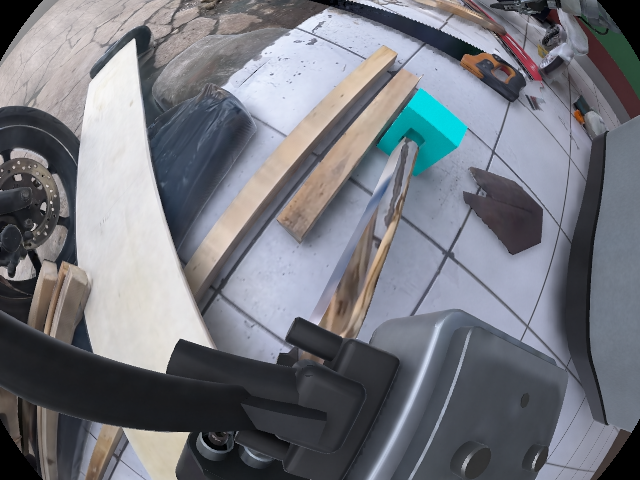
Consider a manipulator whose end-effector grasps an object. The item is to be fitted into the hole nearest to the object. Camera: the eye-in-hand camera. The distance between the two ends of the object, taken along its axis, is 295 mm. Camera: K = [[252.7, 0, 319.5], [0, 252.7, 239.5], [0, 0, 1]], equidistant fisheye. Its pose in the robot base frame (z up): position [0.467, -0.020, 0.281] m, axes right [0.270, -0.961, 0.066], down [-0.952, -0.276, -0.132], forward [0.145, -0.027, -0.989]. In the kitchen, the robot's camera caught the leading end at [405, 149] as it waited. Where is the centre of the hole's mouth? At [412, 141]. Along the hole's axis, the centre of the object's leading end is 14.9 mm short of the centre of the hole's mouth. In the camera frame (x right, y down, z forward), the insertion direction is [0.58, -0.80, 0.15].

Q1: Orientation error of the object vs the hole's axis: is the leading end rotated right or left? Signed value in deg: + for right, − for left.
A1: -9
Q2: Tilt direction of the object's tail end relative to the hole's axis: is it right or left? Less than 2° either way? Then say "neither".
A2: right
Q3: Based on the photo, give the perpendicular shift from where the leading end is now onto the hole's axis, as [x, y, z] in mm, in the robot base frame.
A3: [-0.2, -0.6, 0.0]
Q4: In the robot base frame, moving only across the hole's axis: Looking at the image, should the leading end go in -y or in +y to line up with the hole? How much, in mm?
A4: -y, 1 mm
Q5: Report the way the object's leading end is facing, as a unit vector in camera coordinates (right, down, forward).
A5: [0.42, -0.83, 0.35]
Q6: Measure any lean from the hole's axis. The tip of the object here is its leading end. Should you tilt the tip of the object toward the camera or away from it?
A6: toward
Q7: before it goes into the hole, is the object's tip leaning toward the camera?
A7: no
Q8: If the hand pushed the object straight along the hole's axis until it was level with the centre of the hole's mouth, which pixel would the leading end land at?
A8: [411, 141]
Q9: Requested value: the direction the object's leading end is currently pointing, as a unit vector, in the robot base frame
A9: [0.96, -0.18, -0.21]
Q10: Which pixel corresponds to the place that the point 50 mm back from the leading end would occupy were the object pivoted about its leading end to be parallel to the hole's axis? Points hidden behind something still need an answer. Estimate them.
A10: [383, 183]
